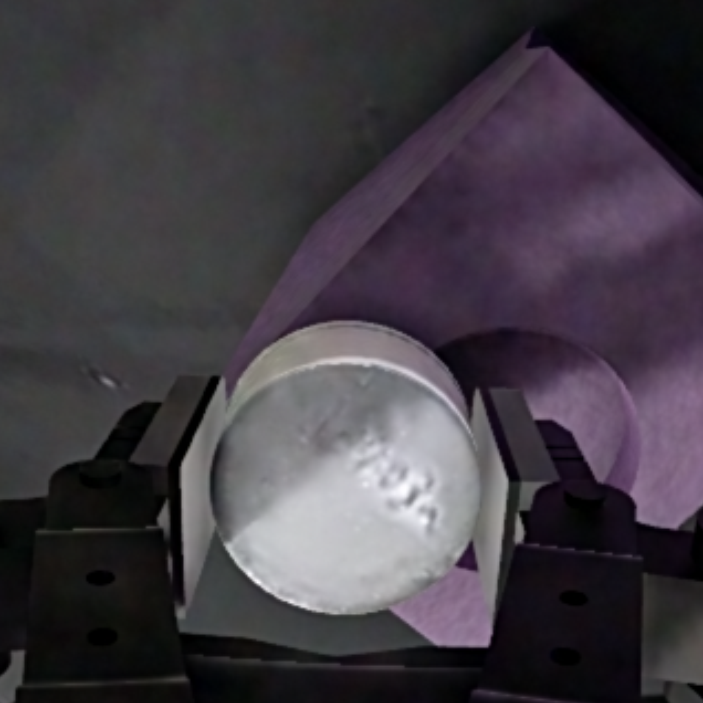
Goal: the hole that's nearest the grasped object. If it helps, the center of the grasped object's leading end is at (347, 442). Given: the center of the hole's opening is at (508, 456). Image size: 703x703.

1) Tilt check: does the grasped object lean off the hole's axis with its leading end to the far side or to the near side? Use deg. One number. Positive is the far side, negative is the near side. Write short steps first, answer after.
If it were straight, the grasped object would be seen about 22° from end-on
It's seen about 19° from end-on
Its back end leans 22 - 19 = 3° to the near side, so its leading end points to the far side
=> 3
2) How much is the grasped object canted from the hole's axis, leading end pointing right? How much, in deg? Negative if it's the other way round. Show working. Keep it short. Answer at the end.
Leading end at (347, 442)
20 mm back along its center line: (346, 486)
If it were straight, that would be at (338, 494)
The difference has a component of 9.2 px right
At about 6.96 px/mm, that's 9.2 / 6.96 = 1.3 mm
Its back end leans asin(1.3 / 20) = 4° that way, so its leading end points left
=> -4
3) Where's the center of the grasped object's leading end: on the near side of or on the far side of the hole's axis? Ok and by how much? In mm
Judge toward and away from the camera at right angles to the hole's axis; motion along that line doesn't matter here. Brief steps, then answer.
Leading end at (347, 442), hole at (508, 456)
Gap along the axis ≈ 3.6 mm
Pushed straight in, it lands at (348, 434)
Its miss has a component of 27.2 px to the near side
Scale that way ≈ 5.52 px/mm
Offset = 27.2 / 5.52 = 4.9 mm
=> 4.9 mm to the near side
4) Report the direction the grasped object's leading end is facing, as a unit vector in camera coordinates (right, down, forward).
[-0.05, -0.11, 0.99]
